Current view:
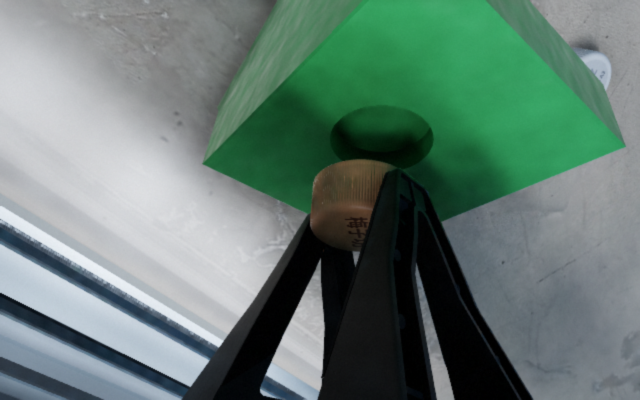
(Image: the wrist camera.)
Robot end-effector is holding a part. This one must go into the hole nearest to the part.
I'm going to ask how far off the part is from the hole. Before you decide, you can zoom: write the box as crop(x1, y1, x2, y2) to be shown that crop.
crop(220, 70, 480, 330)
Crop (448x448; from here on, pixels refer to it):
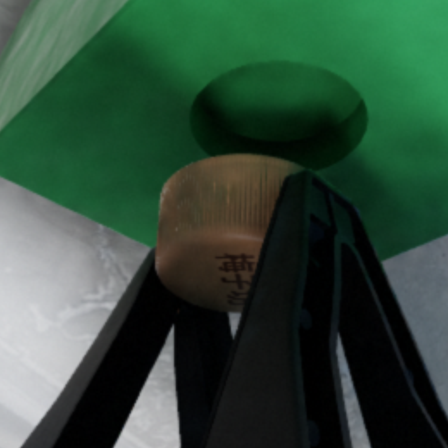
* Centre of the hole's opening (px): (277, 124)
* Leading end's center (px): (244, 203)
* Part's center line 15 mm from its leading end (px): (242, 279)
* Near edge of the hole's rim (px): (281, 60)
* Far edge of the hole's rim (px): (273, 176)
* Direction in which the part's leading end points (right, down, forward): [0.08, -0.86, 0.51]
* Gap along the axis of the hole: 15.3 mm
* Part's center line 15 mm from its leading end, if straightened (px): (240, 278)
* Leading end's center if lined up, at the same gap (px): (275, 192)
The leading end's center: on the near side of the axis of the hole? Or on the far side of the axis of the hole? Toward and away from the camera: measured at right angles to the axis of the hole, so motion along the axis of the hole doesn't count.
Far side
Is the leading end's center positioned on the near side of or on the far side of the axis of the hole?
Far side
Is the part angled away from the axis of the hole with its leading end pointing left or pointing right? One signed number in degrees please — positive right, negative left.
-1
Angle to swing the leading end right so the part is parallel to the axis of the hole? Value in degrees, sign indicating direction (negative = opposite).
1
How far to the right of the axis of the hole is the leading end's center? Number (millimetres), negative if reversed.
-5.1
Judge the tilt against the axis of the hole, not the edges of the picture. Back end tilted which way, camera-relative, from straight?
Away from the camera.
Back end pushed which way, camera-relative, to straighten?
Toward the camera.
